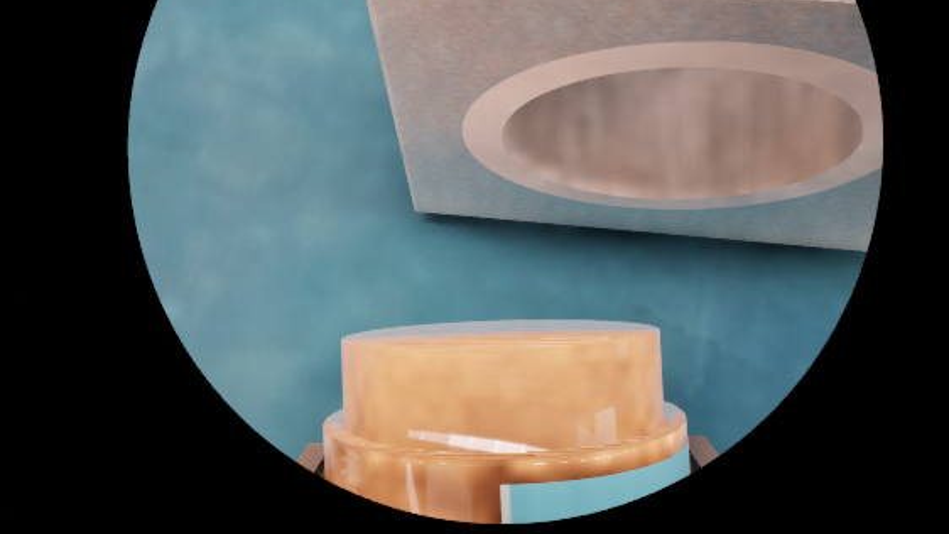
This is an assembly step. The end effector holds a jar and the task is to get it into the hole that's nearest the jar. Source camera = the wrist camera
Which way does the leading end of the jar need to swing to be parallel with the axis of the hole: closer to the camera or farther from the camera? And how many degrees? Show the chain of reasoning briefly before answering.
If it were straight, the jar would be seen about 83° from end-on
It's seen about 95° from end-on
Its back end leans 95 - 83 = 12° farther from the camera, so its leading end points closer to the camera
=> 12° farther

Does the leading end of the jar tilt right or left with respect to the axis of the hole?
left

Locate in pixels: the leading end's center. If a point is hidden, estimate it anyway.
[498, 332]

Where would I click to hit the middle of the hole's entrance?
[670, 147]

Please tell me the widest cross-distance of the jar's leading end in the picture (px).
318

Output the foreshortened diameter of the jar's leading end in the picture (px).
29

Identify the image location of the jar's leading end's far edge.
[509, 320]

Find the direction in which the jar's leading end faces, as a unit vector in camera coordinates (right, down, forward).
[-0.04, -1.00, 0.05]

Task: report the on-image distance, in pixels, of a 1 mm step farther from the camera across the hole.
1.8

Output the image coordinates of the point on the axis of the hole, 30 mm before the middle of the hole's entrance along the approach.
[667, 284]

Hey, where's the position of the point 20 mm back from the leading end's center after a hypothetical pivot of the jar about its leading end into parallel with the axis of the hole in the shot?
[489, 433]

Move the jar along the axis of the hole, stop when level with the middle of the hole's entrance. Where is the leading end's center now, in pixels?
[514, 136]

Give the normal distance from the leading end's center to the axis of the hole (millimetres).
33.5
